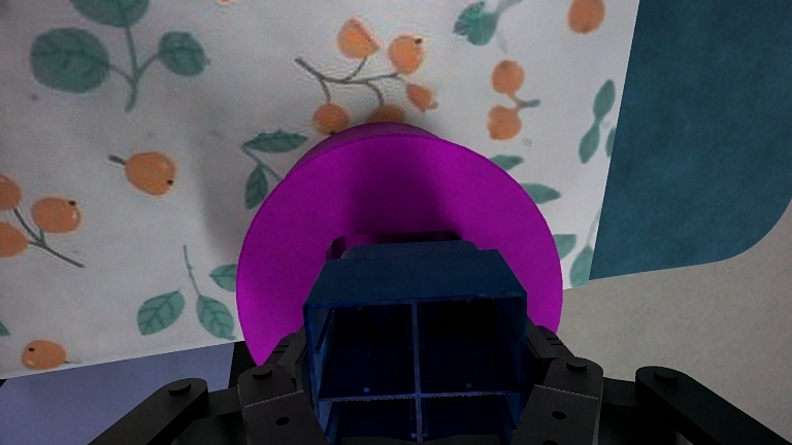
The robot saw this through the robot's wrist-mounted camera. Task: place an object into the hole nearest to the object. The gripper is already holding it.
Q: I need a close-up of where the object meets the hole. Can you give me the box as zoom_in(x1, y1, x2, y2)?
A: zoom_in(220, 115, 550, 445)
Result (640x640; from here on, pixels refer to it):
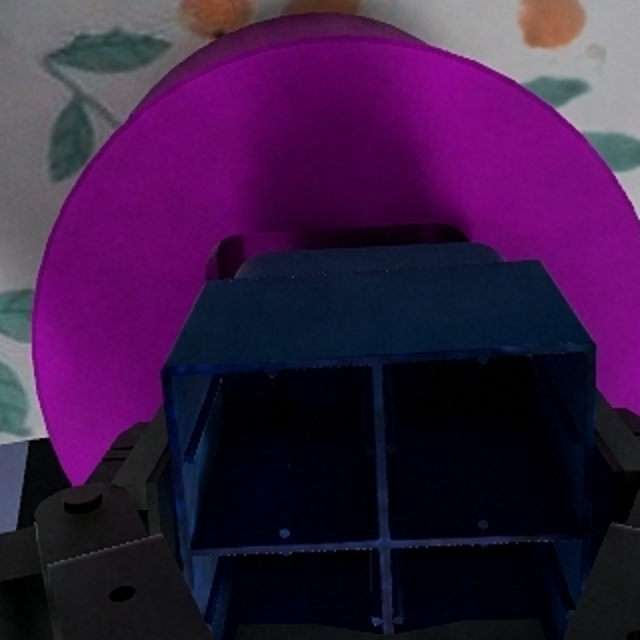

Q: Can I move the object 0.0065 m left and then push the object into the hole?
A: Not yet. Swing the object's tail end 6° closer to the camera, pivoting on its leading end. Then make that move, and guide it straight in.
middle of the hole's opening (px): (345,359)
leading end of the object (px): (375,374)
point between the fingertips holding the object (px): (380,440)
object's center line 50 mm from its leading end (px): (383,524)
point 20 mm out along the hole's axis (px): (344,394)
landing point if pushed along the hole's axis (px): (375,361)
